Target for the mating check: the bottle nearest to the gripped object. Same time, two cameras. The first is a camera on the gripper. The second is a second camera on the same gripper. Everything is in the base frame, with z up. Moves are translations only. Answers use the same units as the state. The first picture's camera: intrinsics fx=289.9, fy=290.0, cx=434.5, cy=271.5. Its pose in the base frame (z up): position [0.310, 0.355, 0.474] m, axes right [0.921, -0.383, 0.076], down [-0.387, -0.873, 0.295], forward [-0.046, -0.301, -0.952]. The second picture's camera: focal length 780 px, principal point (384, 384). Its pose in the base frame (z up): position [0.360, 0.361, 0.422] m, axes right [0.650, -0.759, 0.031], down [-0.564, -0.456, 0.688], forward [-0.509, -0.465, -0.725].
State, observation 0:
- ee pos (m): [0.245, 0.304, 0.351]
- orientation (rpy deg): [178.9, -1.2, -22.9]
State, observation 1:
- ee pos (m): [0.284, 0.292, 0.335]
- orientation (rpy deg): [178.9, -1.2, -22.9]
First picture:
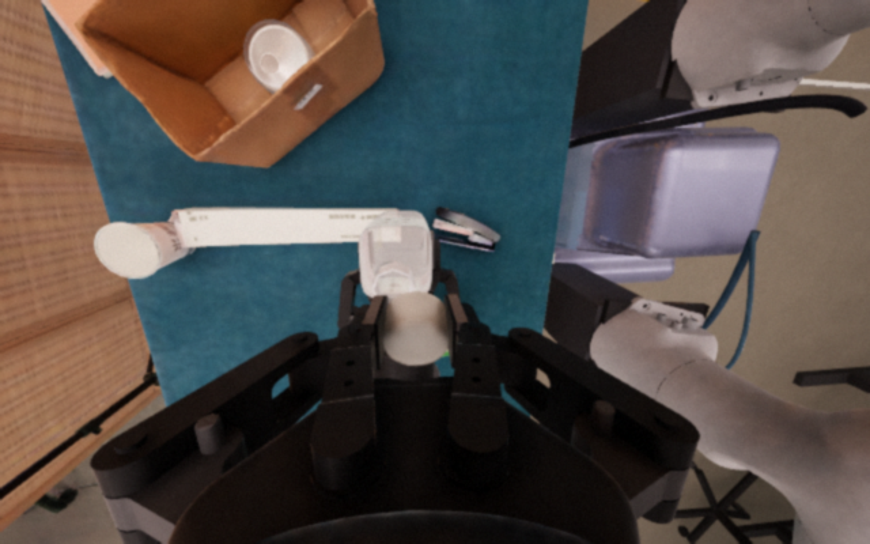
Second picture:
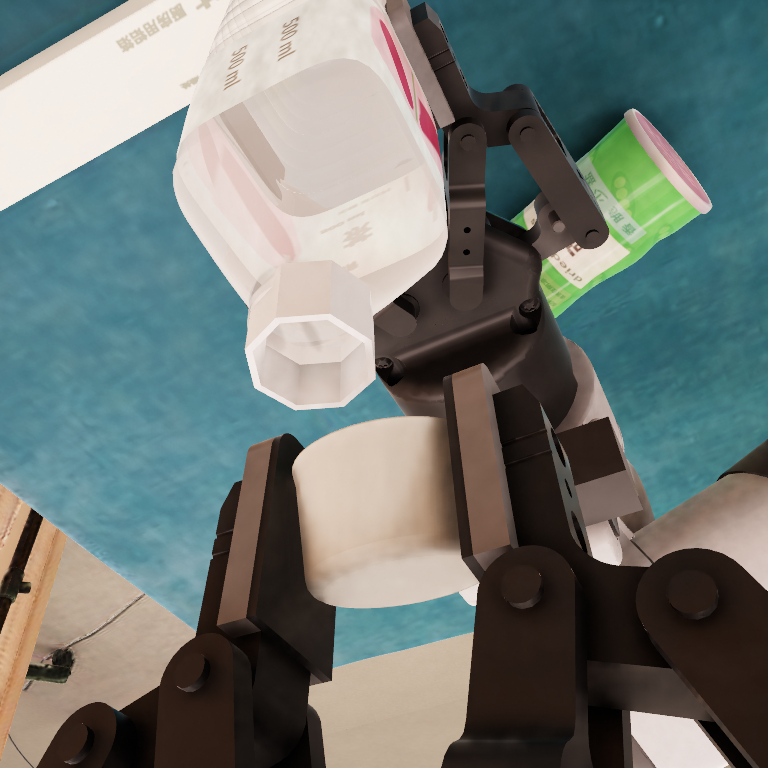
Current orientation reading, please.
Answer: [178.9, -1.2, -22.9]
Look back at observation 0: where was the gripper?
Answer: [0.245, 0.304, 0.351]
